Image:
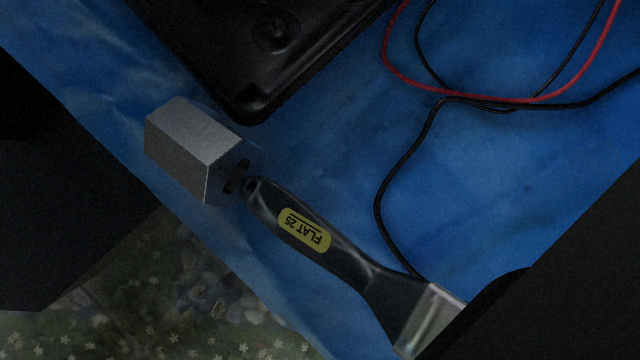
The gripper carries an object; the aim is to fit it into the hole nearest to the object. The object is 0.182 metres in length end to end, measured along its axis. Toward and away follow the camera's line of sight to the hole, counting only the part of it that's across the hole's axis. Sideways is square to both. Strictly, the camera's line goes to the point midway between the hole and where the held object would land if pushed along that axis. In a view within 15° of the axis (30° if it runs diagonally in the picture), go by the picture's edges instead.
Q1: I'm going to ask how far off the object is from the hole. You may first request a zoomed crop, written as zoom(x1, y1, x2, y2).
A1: zoom(180, 110, 350, 280)
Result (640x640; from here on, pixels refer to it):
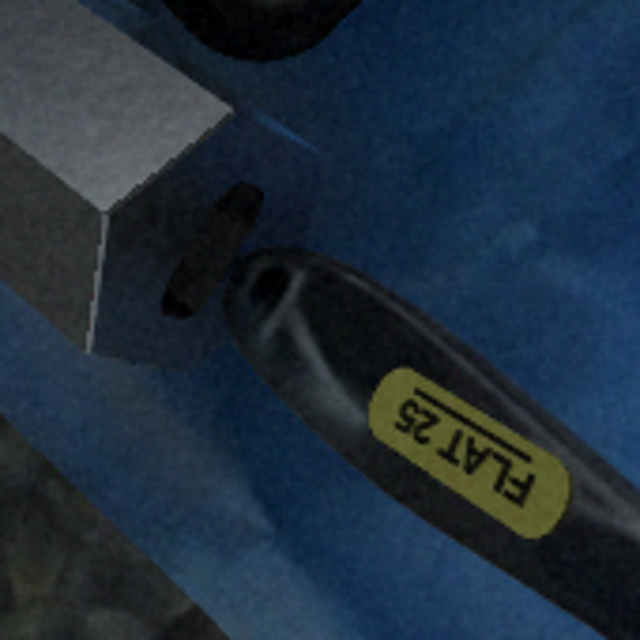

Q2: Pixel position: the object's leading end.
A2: (239, 275)

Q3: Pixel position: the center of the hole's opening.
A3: (212, 251)

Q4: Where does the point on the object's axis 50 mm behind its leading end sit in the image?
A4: (453, 438)

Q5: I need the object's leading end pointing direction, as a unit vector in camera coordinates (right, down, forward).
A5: [-0.64, -0.38, 0.67]

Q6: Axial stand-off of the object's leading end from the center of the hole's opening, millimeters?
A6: 1 mm

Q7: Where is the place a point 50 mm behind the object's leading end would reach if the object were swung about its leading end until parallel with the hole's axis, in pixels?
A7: (497, 473)

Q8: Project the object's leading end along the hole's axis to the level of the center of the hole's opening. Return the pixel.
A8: (234, 271)

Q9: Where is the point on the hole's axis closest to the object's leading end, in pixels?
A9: (217, 255)

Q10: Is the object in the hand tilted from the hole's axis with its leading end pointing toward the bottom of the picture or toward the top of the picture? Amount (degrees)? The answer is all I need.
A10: 0 deg

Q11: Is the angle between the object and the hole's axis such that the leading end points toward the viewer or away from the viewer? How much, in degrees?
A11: away, 15 deg

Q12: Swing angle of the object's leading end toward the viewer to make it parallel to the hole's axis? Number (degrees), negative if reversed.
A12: 15

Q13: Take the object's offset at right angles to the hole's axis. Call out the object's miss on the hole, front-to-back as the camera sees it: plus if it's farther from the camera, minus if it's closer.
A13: +7 mm

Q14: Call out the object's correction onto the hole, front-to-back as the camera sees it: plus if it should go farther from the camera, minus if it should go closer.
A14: -7 mm

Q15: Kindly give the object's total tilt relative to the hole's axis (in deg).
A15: 15 deg
